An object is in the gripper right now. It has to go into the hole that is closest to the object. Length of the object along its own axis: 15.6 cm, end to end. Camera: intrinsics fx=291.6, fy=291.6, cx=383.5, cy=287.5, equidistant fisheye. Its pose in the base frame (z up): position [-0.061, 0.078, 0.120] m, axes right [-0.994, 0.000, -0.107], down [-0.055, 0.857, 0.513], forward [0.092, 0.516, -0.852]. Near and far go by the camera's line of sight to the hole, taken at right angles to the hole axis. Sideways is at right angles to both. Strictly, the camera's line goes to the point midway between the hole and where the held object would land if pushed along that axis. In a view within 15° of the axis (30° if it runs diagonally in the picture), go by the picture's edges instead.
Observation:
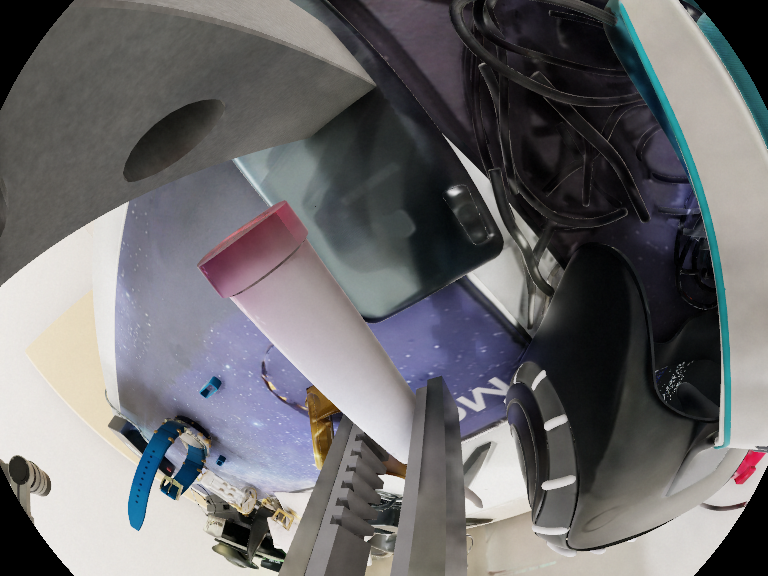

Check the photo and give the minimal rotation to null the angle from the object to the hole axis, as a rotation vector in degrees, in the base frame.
[2, 2, 8]
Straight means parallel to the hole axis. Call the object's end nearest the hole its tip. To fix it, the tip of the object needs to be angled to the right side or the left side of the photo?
It needs to be angled to the left side.
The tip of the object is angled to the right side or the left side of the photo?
It is angled to the right side.
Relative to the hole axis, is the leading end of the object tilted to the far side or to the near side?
near side
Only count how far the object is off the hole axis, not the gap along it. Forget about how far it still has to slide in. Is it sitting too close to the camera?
No
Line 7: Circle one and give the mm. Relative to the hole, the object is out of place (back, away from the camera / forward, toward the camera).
Back, away from the camera, 2.7 mm
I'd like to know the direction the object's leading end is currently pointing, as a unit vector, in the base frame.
[0.46, -0.89, 0.05]
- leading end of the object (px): [239, 228]
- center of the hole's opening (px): [174, 139]
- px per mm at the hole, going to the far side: 2.8
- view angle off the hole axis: 63.3°
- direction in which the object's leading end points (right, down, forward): [-0.46, -0.76, -0.46]
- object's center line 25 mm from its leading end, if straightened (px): [340, 343]
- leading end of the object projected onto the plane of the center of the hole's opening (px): [177, 146]
